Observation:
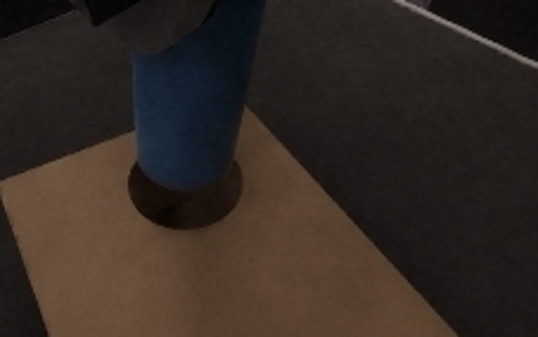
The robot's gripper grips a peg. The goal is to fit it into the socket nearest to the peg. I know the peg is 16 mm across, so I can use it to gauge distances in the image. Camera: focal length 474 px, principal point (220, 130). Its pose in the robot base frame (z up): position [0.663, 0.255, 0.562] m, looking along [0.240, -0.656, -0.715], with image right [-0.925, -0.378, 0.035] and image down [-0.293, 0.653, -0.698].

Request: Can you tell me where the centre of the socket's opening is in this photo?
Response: (186, 180)

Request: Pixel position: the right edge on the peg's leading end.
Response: (233, 152)

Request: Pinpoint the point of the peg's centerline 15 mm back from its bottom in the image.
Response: (191, 84)

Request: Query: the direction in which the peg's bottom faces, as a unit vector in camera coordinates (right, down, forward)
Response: [-0.11, 0.66, 0.74]

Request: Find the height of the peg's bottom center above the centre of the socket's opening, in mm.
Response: 8

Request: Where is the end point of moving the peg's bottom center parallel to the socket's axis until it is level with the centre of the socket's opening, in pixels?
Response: (186, 180)

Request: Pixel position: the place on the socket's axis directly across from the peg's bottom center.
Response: (185, 151)

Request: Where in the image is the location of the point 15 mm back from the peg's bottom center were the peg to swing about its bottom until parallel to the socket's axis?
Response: (183, 81)

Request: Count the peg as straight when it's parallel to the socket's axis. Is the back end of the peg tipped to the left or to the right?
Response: right

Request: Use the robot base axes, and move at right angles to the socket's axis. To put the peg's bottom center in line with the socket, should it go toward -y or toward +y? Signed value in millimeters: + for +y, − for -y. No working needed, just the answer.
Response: 0

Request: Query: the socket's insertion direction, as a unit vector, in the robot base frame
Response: [0.00, 0.00, -1.00]

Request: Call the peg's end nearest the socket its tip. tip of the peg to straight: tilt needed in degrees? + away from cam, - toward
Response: -2.8°

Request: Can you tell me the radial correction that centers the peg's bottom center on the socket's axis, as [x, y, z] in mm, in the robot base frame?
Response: [0.1, -0.2, 0.0]

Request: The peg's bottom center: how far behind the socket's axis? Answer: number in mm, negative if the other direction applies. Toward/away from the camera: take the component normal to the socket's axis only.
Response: 0

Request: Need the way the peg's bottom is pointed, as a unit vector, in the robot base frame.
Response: [0.08, -0.01, -1.00]
